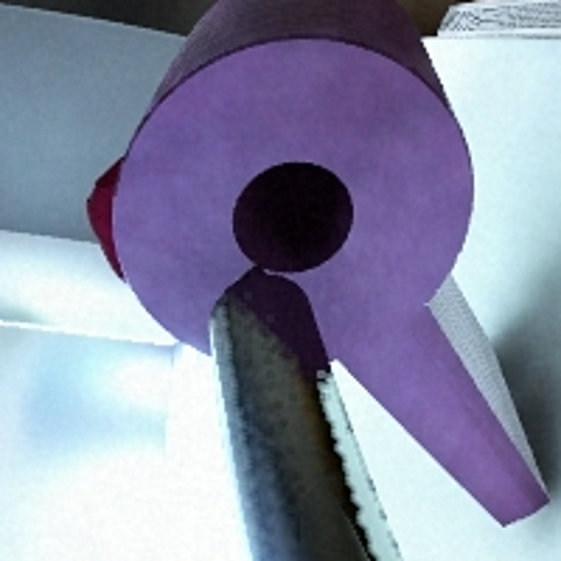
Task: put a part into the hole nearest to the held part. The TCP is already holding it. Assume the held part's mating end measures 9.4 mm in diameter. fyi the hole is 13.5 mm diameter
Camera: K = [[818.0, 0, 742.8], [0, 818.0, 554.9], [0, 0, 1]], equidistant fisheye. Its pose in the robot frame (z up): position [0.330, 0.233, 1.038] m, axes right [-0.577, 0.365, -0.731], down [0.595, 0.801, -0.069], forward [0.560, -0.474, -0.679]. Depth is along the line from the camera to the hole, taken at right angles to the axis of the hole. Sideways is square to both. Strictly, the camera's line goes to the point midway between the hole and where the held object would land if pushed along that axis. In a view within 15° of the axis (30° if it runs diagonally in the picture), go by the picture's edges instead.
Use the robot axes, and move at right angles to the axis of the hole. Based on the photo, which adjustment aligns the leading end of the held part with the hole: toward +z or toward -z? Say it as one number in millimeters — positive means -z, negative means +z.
3.8
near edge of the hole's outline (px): (297, 161)
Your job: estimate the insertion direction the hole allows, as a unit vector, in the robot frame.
[0.10, -1.00, 0.00]
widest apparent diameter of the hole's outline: 123 px
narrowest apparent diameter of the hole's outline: 109 px
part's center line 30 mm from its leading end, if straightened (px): (246, 482)
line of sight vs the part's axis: 23°
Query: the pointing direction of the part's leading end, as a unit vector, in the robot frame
[0.22, -0.97, 0.07]
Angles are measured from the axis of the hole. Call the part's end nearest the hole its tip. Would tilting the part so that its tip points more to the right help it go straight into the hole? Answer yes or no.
yes
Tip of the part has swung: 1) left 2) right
1
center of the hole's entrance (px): (292, 219)
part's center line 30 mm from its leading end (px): (287, 441)
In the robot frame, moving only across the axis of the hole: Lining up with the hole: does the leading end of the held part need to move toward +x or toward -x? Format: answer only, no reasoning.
-x
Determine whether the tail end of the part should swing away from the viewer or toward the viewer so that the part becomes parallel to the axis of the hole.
away
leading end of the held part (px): (251, 271)
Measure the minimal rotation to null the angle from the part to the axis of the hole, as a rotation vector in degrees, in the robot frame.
[4, 0, -7]
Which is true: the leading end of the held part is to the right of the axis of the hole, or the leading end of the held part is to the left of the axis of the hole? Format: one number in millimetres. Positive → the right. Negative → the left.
-4.2
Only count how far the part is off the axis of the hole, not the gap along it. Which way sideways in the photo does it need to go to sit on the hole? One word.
right
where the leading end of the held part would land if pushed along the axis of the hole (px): (255, 228)
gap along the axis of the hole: 9.6 mm
